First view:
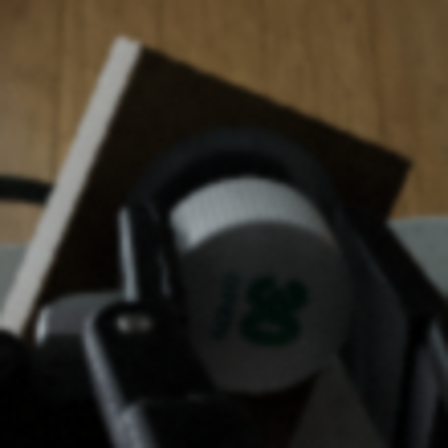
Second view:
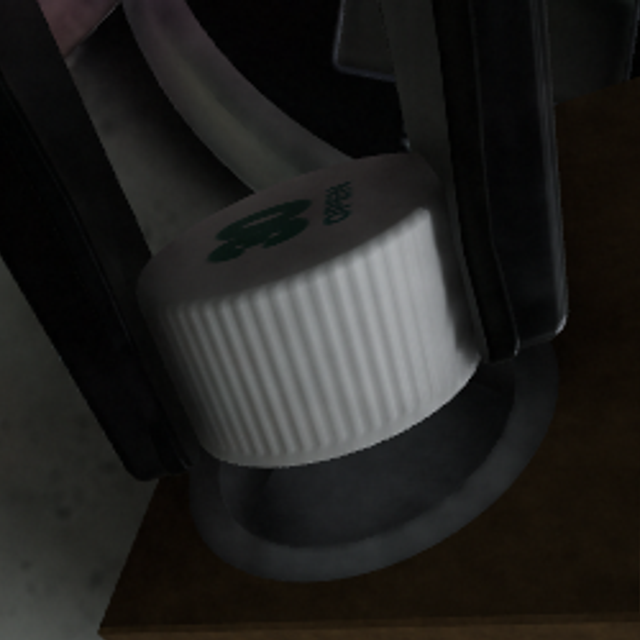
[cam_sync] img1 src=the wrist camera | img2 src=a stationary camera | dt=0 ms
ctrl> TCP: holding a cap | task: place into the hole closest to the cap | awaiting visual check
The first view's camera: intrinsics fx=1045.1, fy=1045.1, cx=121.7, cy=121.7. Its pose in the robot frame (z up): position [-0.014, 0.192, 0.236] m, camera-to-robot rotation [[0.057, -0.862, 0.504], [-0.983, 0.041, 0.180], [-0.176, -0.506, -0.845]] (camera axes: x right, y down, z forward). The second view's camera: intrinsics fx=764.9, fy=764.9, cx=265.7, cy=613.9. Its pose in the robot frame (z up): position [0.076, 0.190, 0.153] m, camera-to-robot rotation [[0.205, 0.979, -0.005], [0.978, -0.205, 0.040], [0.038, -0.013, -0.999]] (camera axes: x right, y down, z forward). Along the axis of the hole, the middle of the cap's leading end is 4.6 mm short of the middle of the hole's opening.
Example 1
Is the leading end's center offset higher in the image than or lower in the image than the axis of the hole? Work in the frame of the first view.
lower
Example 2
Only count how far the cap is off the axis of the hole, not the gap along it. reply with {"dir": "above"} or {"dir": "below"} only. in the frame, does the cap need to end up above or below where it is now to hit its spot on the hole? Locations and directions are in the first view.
{"dir": "above"}
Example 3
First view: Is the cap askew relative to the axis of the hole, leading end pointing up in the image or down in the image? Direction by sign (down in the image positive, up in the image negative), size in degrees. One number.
-10
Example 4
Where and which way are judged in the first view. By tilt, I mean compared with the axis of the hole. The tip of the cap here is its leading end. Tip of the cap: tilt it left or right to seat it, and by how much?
Left by 8°
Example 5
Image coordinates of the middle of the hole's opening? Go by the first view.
(232, 244)
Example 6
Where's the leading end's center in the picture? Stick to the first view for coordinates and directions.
(242, 262)
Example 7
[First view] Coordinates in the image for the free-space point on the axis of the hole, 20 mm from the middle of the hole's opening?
(270, 278)
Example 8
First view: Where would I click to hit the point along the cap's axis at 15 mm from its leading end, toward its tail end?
(257, 307)
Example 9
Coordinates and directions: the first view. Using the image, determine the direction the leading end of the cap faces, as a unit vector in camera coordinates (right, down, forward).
[-0.04, -0.32, 0.95]
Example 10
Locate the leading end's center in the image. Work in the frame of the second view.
(332, 380)
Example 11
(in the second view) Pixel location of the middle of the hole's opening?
(355, 422)
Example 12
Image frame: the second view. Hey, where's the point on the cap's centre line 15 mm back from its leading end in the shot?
(286, 230)
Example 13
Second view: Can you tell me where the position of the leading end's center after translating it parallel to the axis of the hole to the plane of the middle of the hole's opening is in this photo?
(348, 412)
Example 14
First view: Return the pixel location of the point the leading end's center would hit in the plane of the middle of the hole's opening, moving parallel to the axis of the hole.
(234, 255)
